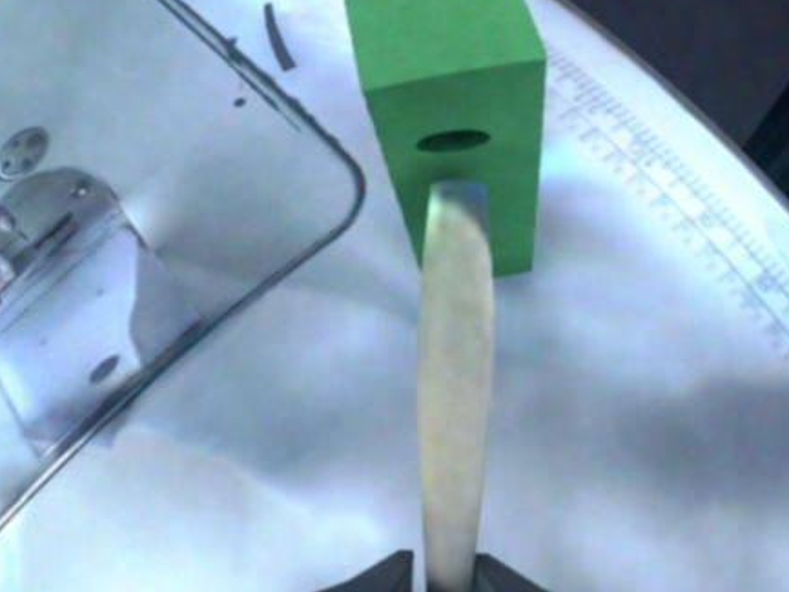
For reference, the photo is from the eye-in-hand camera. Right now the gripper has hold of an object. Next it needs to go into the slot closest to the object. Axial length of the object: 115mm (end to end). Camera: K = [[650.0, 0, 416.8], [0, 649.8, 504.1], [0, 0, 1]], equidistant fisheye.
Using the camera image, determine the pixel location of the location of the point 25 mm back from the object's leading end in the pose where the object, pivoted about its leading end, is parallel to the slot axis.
(485, 305)
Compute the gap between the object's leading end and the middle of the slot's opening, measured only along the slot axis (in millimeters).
5.3 mm
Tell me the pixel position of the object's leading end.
(458, 186)
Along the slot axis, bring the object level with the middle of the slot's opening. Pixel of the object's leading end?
(452, 163)
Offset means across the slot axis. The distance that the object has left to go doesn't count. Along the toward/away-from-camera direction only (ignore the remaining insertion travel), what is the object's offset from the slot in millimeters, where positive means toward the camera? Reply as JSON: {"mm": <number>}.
{"mm": -7.3}
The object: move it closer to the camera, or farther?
Closer
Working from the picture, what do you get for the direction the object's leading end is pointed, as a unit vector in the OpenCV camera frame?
[0.03, -1.00, 0.07]
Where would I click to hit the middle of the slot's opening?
(453, 141)
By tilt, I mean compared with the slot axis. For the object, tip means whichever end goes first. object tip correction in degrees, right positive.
-12
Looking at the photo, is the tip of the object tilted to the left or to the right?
To the right.
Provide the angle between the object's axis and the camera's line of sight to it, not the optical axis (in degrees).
58°
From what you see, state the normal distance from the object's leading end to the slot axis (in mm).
7.4 mm
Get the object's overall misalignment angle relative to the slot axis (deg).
12°
